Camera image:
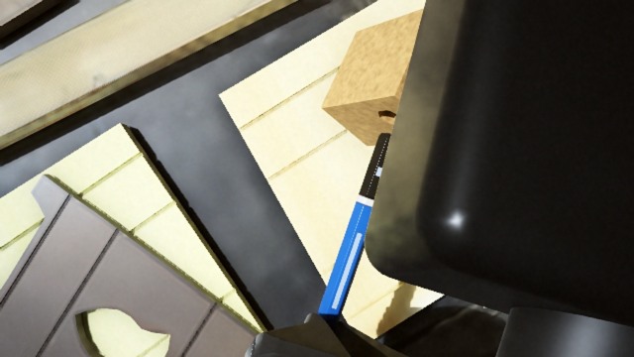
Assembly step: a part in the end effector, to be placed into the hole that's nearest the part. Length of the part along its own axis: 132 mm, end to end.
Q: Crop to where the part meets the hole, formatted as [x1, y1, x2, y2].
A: [300, 60, 430, 190]
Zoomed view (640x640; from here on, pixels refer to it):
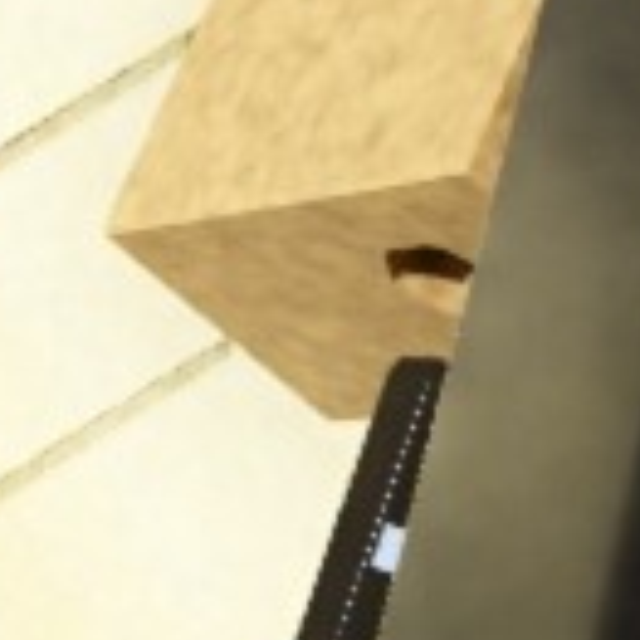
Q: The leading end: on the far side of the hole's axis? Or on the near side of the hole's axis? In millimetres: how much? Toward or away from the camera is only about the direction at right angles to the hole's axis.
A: Near side, 6 mm
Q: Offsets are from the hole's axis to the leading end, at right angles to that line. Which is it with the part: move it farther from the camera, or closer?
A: Move it farther from the camera, 6 mm.
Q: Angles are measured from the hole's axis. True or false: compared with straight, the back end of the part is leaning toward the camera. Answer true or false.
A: false
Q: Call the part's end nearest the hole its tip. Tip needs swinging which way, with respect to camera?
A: Away from the camera.
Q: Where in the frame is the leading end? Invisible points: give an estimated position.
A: (451, 362)
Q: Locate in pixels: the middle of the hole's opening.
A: (440, 279)
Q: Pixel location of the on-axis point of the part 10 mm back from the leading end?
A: (403, 500)
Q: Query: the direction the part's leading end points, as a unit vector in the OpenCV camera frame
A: [0.32, -0.95, -0.05]
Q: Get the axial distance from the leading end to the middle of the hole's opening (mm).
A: 9 mm
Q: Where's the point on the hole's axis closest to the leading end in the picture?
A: (397, 382)
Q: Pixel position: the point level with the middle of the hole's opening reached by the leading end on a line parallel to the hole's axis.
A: (495, 255)
